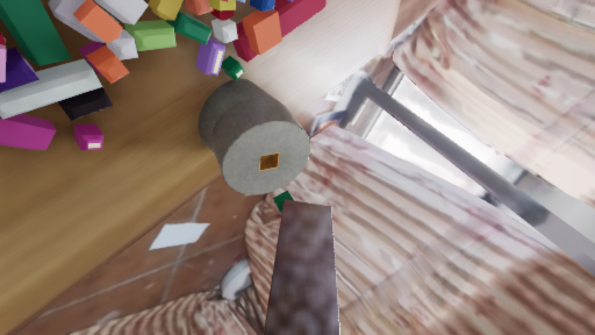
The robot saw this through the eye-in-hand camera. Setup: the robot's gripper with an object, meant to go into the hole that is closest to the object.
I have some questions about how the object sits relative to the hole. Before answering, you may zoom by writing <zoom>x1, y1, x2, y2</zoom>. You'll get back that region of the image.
<zoom>200, 110, 320, 230</zoom>
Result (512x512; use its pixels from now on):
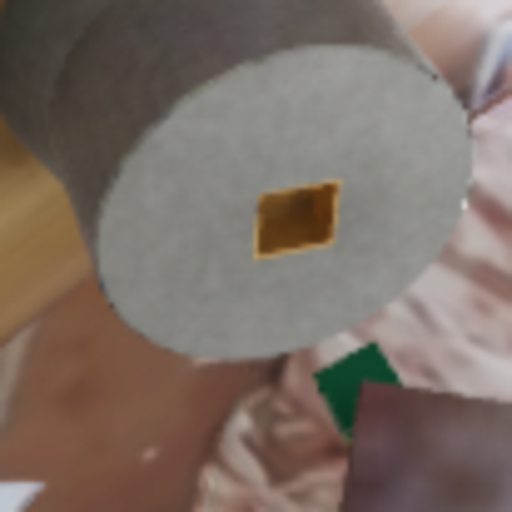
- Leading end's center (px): (351, 377)
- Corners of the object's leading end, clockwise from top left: (312, 374), (374, 340), (388, 380), (328, 412)
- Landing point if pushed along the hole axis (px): (258, 201)
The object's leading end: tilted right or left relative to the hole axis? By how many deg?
Can't tell exactly from this view: probably between 20° left and 8° right. A closer look or another angle would help.
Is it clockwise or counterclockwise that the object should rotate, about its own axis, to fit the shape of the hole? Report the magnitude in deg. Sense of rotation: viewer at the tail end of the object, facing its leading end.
Can't tell exactly from this view: somewhere between 27° clockwise and 2° counterclockwise. I'd look again from closer, or from another side.
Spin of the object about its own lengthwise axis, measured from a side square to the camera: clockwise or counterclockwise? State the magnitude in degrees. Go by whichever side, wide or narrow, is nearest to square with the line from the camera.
Hard to tell from this view: somewhere between 18° clockwise and 11° counterclockwise. I'd look again from closer, or from another side.
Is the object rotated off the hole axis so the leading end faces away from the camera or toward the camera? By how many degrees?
Can't tell exactly from this view: probably between 5° toward and 23° away. A closer look or another angle would help.
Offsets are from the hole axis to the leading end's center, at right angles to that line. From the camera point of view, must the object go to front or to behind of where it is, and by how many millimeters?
To behind, 6 mm
